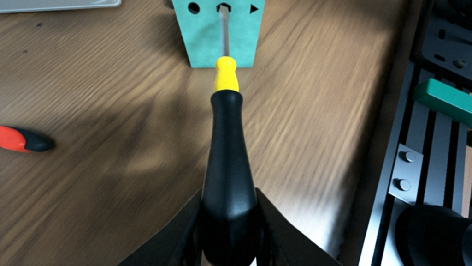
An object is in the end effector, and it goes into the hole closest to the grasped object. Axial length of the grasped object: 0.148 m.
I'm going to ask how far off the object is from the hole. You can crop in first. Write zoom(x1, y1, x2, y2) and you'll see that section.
zoom(180, 0, 280, 100)
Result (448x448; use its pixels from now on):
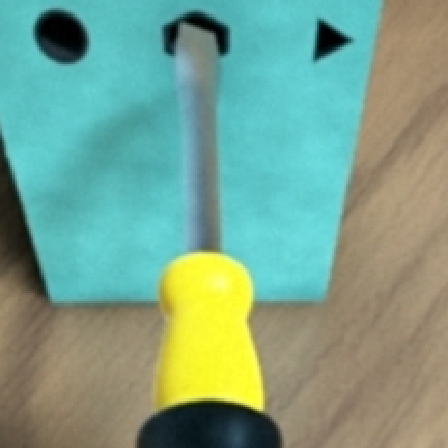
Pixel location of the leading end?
(196, 30)
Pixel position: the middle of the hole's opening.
(196, 39)
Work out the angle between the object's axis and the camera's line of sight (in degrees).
36
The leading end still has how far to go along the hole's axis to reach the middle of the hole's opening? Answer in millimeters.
8 mm
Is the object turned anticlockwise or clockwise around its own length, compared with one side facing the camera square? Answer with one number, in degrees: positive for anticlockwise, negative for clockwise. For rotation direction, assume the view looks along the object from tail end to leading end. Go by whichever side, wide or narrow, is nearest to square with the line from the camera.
-19
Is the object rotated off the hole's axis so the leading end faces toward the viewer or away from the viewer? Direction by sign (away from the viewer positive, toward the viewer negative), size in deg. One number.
-2
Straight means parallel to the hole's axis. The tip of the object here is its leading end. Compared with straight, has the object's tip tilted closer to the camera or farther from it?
Closer to the camera.
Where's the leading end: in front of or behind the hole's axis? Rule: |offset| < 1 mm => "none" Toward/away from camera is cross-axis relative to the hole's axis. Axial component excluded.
In front
